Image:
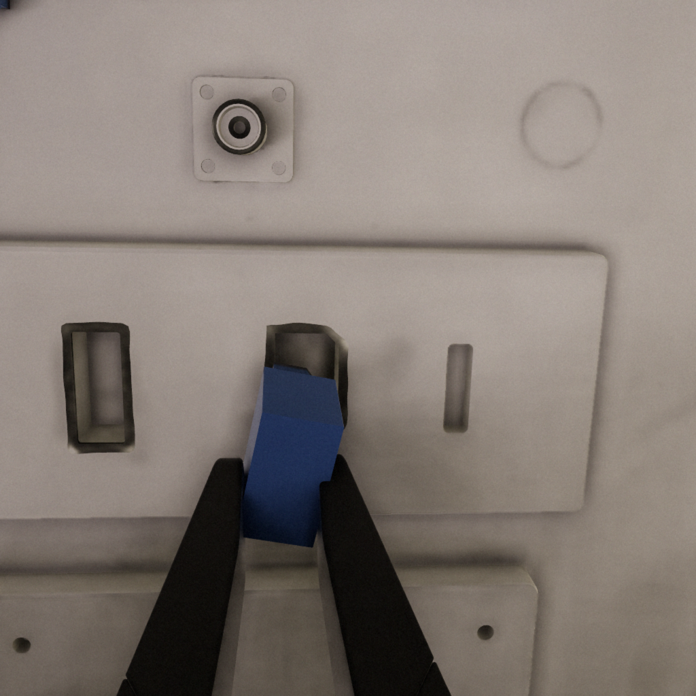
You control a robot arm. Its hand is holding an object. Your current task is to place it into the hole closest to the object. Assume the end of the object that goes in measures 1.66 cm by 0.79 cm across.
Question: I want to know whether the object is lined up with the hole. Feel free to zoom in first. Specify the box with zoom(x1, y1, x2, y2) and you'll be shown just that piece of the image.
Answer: zoom(190, 270, 470, 550)
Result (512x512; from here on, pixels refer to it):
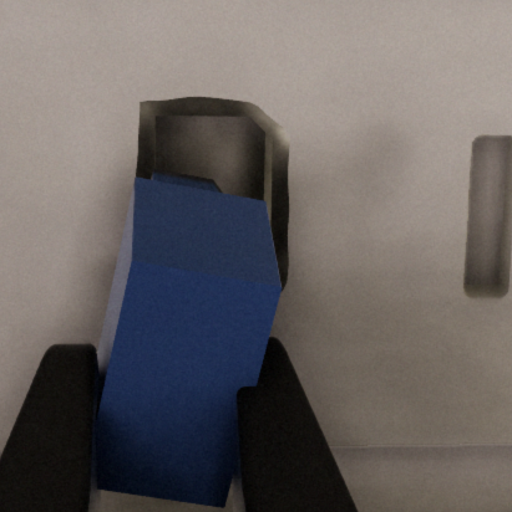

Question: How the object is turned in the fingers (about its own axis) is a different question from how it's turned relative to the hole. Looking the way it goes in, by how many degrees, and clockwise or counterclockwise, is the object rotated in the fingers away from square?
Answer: It's rotated 12° clockwise away from square.

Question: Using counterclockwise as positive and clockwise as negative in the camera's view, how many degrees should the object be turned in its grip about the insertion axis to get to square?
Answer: +12°

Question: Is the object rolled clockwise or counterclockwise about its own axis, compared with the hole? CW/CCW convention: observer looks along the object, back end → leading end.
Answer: clockwise

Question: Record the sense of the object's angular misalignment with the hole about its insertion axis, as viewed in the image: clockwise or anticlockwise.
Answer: clockwise

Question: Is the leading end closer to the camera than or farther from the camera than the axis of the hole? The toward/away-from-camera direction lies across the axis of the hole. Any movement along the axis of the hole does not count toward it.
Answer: farther

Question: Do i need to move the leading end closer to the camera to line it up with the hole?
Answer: yes

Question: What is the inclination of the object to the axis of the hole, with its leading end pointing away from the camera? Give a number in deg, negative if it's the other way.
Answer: -7

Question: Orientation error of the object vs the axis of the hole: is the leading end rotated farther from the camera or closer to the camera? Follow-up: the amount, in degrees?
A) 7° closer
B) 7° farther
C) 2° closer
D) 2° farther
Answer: A
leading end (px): (176, 252)
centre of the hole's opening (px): (213, 213)
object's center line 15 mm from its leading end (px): (178, 324)
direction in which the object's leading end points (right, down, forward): [-0.09, -0.35, 0.93]
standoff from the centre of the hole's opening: 2 mm
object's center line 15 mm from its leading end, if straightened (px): (177, 306)
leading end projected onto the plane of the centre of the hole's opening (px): (176, 247)
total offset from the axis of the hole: 5 mm
